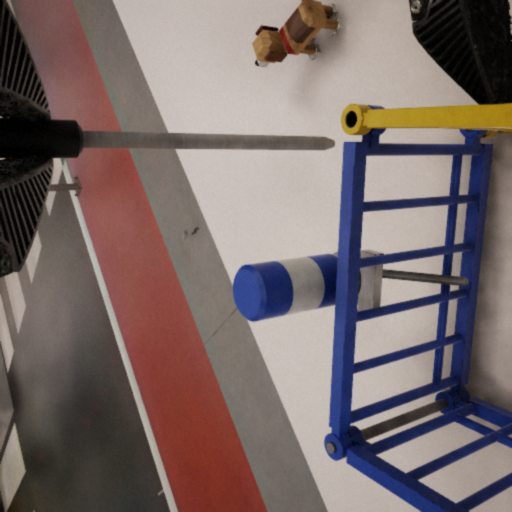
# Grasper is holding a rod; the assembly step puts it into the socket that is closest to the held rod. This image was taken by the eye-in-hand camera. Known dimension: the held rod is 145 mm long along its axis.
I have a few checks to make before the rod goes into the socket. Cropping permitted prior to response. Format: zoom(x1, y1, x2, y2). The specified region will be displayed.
zoom(280, 90, 400, 210)
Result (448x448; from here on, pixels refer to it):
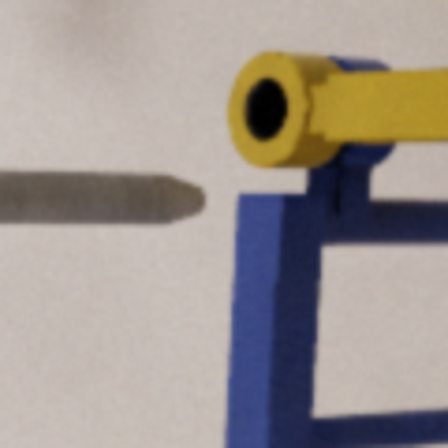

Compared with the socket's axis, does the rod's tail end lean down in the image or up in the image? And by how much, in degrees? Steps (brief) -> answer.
Leading end at [196, 200]
20 mm back along its center line: [55, 197]
If it were straight, that would be at [65, 199]
The difference has a component of 0.6 px up in the image
At about 8.94 px/mm, that's 0.6 / 8.94 = 0.1 mm
Its tail end leans asin(0.1 / 20) = 0° that way
So: 0°

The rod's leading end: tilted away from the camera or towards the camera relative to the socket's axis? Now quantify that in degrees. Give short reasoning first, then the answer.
Leading end at [196, 200]
20 mm back along its center line: [55, 197]
If it were straight, that would be at [65, 199]
The difference has a component of 10.6 px away from the camera
At about 5.51 px/mm, that's 10.6 / 5.51 = 1.9 mm
Its tail end leans asin(1.9 / 20) = 5° that way, so its leading end points towards the camera
So: Towards, 5°

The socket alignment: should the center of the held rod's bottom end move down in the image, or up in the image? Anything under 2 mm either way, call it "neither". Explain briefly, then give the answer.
Leading end at [196, 200], socket at [265, 109]
Gap along the axis ≈ 14.0 mm
Pushed straight in, it lands at [281, 201]
Its miss has a component of 91.2 px down in the image
Scale that way ≈ 8.34 px/mm
Offset = 91.2 / 8.34 = 10.9 mm
So: Up

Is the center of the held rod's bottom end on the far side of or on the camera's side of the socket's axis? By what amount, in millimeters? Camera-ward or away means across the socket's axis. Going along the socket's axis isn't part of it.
Camera's side, 3.8 mm
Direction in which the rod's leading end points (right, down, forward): [0.87, -0.08, 0.48]
